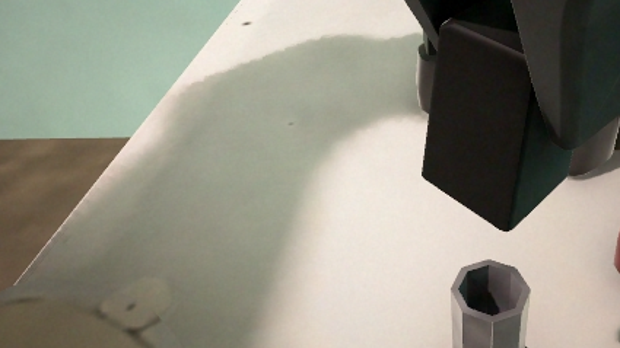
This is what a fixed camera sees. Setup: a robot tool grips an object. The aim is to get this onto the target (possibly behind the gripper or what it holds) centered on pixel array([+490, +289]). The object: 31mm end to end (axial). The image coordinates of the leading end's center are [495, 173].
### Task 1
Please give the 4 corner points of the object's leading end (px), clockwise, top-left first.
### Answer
[418, 175], [485, 124], [571, 172], [507, 235]

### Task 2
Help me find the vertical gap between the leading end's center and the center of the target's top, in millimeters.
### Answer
22 mm

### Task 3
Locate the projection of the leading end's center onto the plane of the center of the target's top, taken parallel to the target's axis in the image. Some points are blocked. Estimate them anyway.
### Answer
[492, 256]

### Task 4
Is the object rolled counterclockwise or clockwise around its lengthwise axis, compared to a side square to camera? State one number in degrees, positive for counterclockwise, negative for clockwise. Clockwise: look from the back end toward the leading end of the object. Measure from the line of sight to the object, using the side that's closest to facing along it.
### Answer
-30.7

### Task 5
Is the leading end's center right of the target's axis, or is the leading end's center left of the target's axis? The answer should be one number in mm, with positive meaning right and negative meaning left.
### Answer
0

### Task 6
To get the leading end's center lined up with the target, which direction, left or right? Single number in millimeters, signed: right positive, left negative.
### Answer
0

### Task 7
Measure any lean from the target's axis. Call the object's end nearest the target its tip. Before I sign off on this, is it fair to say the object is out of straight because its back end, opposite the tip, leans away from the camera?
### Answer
No

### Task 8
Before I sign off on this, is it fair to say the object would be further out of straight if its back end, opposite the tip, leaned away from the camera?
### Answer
No

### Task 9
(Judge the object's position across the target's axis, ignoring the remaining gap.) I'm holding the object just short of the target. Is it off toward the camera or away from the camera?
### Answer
It's off away from the camera.

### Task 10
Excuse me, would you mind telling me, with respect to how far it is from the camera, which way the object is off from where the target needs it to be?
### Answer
Too far from the camera

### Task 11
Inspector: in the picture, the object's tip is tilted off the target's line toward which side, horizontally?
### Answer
Left

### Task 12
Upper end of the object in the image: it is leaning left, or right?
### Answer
right

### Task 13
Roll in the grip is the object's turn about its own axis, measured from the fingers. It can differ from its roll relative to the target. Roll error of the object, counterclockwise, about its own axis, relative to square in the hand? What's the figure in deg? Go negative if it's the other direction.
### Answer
6.9
